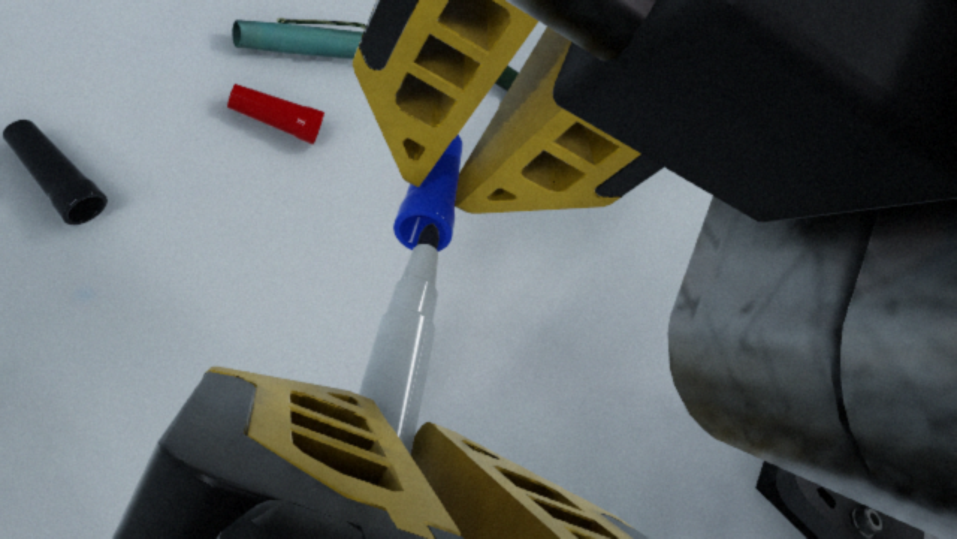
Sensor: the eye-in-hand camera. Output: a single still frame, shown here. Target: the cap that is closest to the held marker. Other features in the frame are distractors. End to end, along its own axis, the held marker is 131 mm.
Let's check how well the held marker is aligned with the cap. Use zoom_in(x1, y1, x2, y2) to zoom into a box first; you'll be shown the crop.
zoom_in(330, 180, 500, 350)
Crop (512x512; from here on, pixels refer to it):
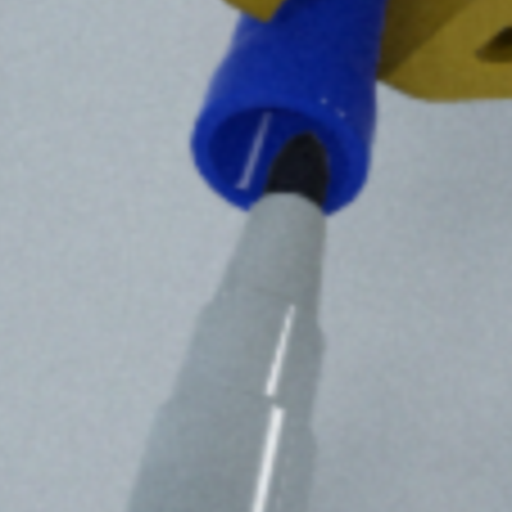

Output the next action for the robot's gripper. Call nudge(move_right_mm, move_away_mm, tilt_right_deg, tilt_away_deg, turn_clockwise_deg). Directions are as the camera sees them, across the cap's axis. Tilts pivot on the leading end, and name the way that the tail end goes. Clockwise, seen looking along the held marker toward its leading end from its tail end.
nudge(-1.8, 3.7, 0, -1, 0)
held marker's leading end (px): (308, 136)
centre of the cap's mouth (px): (278, 160)
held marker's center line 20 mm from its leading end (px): (259, 336)
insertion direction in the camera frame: [0.11, -0.73, 0.68]
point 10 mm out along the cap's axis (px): (255, 253)
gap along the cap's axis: 0.5 mm
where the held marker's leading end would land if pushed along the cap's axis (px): (309, 132)
